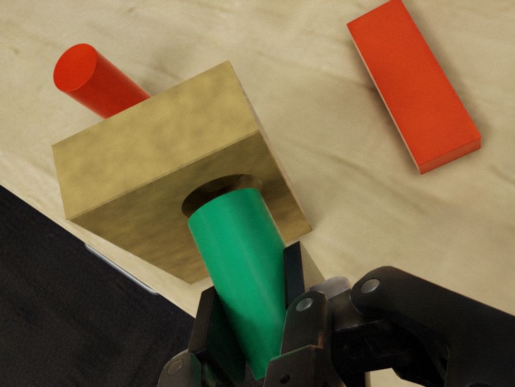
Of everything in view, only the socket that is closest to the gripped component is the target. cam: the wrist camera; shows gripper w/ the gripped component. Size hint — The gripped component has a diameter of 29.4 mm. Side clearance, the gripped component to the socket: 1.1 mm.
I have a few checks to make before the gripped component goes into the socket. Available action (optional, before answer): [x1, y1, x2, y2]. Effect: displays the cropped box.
[20, 100, 290, 370]
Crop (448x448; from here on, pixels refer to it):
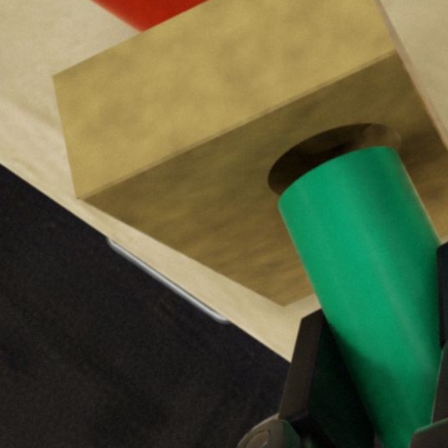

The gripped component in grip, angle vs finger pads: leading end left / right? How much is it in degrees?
left, 1°

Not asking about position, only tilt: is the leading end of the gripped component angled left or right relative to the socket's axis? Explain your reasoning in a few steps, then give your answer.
Leading end at x=338, y=180
30 mm back along its center line: x=394, y=301
If it were straight, that would be at x=382, y=302
The difference has a component of 12.2 px right
At about 4.74 px/mm, that's 12.2 / 4.74 = 2.6 mm
Its rear end leans asin(2.6 / 30) = 5° that way, so its leading end points left
=> left

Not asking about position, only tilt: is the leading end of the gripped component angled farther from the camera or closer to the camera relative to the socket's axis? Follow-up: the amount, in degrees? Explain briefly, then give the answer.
Leading end at x=338, y=180
30 mm back along its center line: x=394, y=301
If it were straight, that would be at x=382, y=302
The difference has a component of 4.9 px farther from the camera
At about 1.37 px/mm, that's 4.9 / 1.37 = 3.6 mm
Its rear end leans asin(3.6 / 30) = 7° that way, so its leading end points closer to the camera
=> closer, 7°
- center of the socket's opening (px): x=335, y=163
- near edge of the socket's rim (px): x=324, y=131
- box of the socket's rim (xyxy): [268, 123, 401, 199]
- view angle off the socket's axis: 63°
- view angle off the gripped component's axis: 71°
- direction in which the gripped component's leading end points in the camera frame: [-0.42, -0.85, 0.32]
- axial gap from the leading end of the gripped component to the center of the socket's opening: 4.1 mm
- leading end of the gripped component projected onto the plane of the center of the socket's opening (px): x=332, y=164
